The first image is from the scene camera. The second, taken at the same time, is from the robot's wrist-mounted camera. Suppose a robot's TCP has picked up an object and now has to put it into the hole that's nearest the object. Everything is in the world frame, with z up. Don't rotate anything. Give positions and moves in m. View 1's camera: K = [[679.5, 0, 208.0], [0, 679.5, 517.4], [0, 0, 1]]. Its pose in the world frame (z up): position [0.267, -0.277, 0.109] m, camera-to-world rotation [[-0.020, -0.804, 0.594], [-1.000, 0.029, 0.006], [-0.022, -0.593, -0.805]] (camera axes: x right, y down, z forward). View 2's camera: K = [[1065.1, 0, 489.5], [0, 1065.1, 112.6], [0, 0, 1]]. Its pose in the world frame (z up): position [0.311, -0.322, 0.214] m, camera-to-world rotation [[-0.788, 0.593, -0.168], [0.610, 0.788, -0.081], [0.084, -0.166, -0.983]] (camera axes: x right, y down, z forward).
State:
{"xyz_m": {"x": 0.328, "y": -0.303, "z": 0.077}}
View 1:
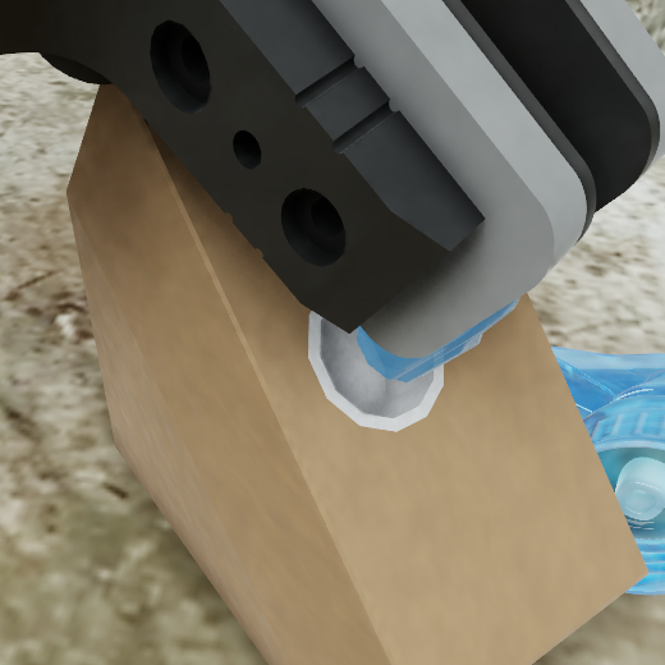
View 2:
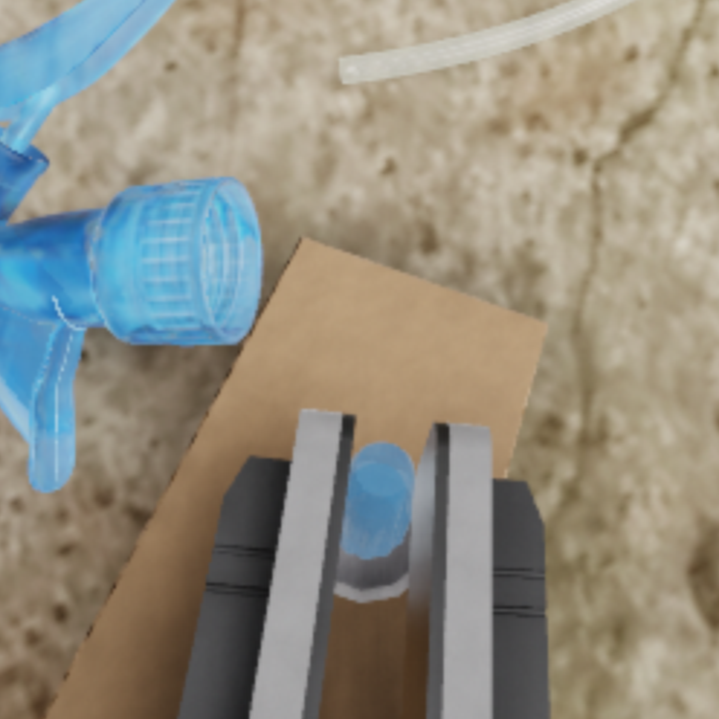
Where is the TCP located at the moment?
{"x": 0.328, "y": -0.303, "z": 0.077}
